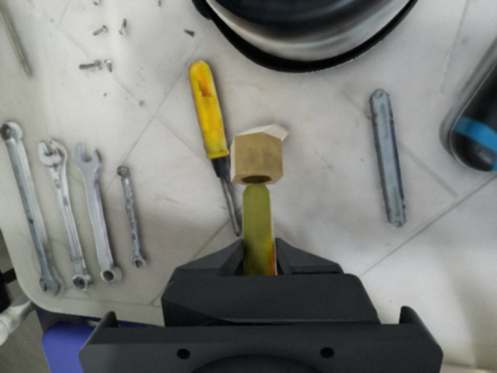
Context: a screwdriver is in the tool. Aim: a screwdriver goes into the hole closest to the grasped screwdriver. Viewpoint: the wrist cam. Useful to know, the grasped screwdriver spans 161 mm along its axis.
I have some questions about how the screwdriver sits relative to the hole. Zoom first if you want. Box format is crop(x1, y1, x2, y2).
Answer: crop(190, 130, 340, 280)
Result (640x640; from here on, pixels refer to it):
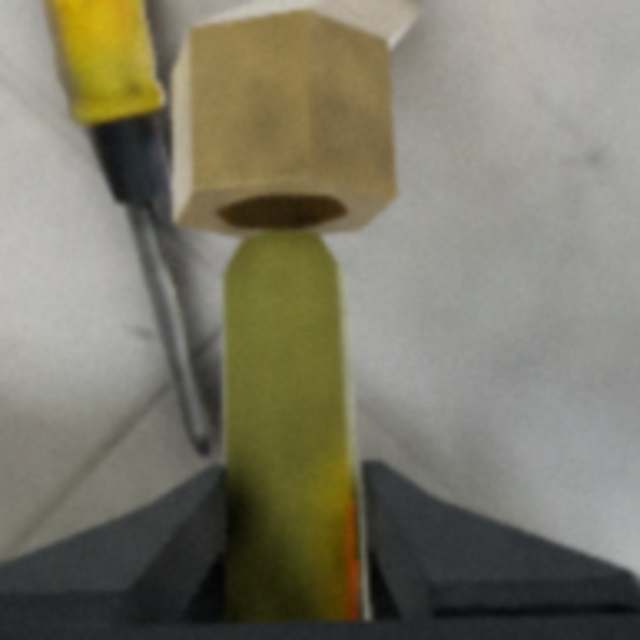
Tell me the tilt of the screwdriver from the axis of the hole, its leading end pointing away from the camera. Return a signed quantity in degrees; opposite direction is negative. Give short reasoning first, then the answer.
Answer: If it were straight, the screwdriver would be seen about 75° from end-on
It's seen about 70° from end-on
Its rear end leans 75 - 70 = 5° towards the camera, so its leading end points away from the camera
Answer: 5
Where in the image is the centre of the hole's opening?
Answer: [281, 212]
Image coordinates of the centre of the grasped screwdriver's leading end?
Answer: [282, 238]
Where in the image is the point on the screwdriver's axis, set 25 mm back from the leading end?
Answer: [286, 394]
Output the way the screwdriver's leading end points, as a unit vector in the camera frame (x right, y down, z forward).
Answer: [-0.02, -0.94, 0.33]
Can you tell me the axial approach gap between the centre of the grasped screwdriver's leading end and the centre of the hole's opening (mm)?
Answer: 5.1
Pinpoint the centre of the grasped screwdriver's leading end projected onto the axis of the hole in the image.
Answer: [282, 243]
